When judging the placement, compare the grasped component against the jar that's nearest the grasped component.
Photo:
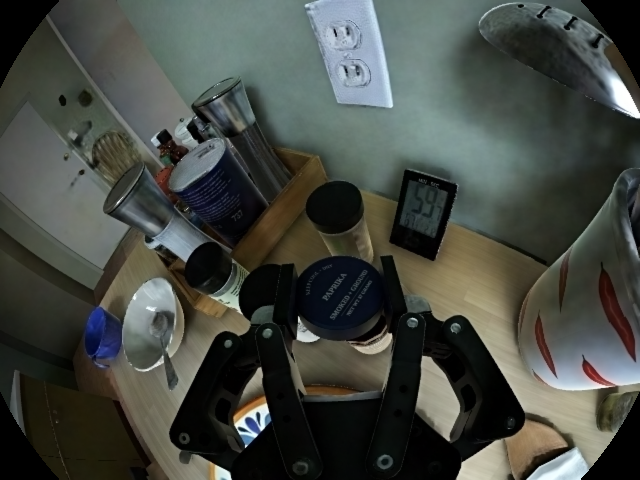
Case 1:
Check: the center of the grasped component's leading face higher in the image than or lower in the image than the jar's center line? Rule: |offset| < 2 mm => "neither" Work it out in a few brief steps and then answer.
Bottom at (340, 301), jar at (358, 309)
Gap along the axis ≈ 24.3 mm
Pushed straight on, it lands at (348, 311)
Its miss has a component of 1.2 px toward the bottom of the picture
Scale that way ≈ 1.44 px/mm
Offset = 1.2 / 1.44 = 0.8 mm
So: neither
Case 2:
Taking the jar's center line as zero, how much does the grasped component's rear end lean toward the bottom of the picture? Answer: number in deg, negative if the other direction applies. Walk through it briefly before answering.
Bottom at (340, 301)
10 mm back along its center line: (338, 291)
If it were straight, that would be at (335, 296)
The difference has a component of 4.7 px toward the top of the picture
At about 1.73 px/mm, that's 4.7 / 1.73 = 2.7 mm
Its rear end leans asin(2.7 / 10) = 16° that way, so its bottom points toward the bottom of the picture
So: -16
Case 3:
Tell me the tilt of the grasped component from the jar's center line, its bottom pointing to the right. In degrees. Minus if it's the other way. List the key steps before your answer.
Bottom at (340, 301)
10 mm back along its center line: (338, 291)
If it were straight, that would be at (335, 296)
The difference has a component of 3.0 px to the right
At about 1.81 px/mm, that's 3.0 / 1.81 = 1.7 mm
Its rear end leans asin(1.7 / 10) = 10° that way, so its bottom points to the left
So: -10
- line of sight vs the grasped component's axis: 33°
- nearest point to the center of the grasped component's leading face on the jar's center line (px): (351, 298)
